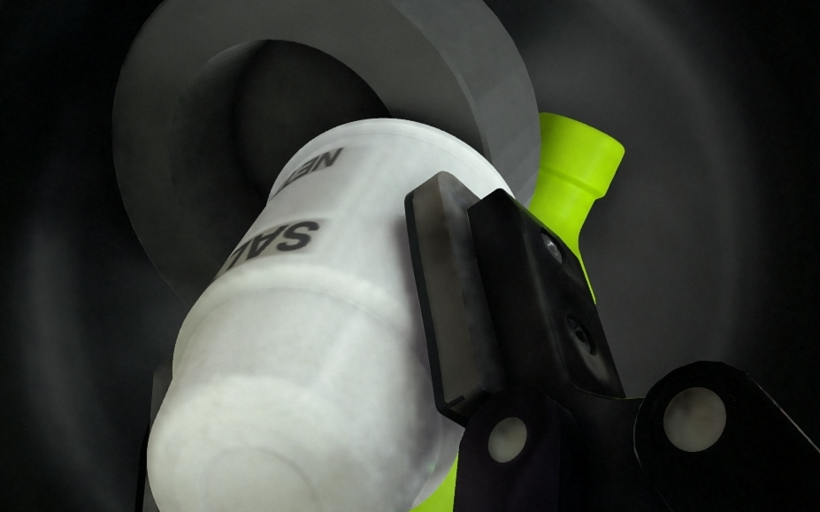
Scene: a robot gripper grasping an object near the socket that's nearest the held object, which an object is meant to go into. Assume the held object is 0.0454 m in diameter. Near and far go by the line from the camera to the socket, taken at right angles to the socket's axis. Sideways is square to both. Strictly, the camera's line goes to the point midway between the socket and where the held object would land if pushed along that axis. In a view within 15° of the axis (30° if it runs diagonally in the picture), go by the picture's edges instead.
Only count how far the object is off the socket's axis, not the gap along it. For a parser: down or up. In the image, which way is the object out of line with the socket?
down
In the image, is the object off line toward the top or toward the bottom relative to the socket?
Toward the bottom
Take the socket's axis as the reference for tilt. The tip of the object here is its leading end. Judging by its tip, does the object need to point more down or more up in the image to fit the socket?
down
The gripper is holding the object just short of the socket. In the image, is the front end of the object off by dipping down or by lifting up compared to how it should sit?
up
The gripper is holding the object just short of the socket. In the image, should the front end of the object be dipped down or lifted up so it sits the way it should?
down
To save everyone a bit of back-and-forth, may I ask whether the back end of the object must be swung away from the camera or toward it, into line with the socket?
Away
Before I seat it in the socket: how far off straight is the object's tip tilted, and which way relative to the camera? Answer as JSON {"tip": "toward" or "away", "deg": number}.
{"tip": "away", "deg": 6.2}
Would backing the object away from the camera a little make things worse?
No
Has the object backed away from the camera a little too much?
No
